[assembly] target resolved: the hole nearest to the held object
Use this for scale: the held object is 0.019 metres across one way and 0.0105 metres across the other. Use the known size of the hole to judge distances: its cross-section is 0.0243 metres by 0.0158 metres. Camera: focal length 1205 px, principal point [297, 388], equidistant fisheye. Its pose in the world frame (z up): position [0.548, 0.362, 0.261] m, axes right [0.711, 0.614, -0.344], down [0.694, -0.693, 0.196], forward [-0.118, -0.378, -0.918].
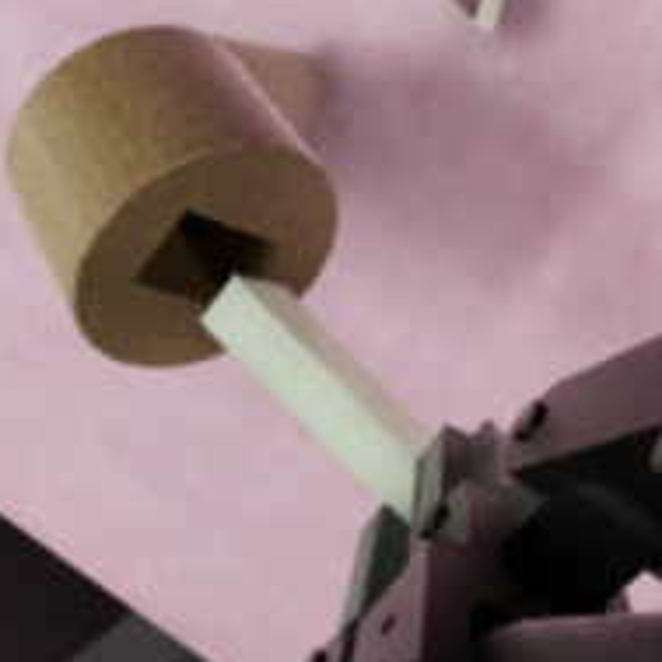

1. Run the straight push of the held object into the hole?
Not yet. Tilt the held object's back end 12.8° left and 12.6° closer to the camera, pivoting on its leading end. Turn it 5.3° counterclockwise, as seen from its back end. Shift the held object 6 mm closer to the camera. Then push it straight in.

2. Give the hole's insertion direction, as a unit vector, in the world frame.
[-0.88, 0.00, -0.48]

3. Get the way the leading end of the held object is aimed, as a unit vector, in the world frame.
[-0.97, -0.10, -0.21]

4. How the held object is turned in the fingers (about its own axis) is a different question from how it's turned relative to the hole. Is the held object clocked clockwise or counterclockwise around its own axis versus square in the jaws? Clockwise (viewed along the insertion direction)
clockwise

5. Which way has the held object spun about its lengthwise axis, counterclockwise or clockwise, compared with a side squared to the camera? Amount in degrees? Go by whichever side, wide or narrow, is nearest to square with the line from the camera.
14.4° counterclockwise

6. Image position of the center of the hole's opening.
[211, 264]

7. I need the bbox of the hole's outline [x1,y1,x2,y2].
[131, 210, 286, 312]

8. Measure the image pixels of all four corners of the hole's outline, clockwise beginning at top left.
[186, 210], [286, 247], [233, 312], [131, 282]

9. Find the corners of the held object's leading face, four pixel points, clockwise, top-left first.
[234, 274], [285, 286], [252, 329], [199, 321]

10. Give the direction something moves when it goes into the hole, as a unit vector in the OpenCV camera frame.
[-0.46, -0.70, 0.55]

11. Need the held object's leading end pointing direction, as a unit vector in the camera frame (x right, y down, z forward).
[-0.68, -0.65, 0.34]

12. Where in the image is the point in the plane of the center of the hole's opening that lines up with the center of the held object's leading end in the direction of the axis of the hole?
[229, 280]

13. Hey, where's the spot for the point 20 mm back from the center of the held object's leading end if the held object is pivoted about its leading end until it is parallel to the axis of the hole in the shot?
[297, 386]

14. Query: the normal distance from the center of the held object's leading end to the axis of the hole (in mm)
6
